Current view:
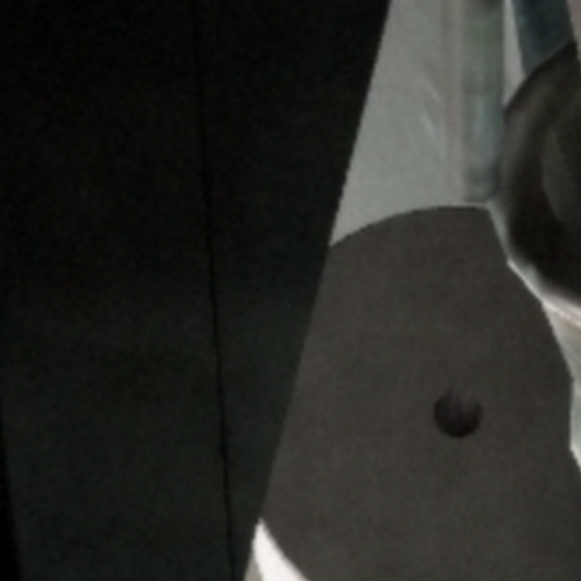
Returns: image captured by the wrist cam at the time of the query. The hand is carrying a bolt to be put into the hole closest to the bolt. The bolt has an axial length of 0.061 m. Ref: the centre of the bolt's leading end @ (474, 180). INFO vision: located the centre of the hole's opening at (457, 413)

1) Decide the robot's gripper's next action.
Swing the bolt's tail end 3° right, pivoting on its leading end. Shift the bolt 1.7 mm right. Then slide it straight in.
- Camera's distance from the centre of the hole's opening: 24.6 cm
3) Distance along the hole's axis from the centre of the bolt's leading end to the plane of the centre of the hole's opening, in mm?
Can't tell exactly when looking along the axis: probably 60 to 86 mm. A side view would settle it.
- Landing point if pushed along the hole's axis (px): (441, 416)
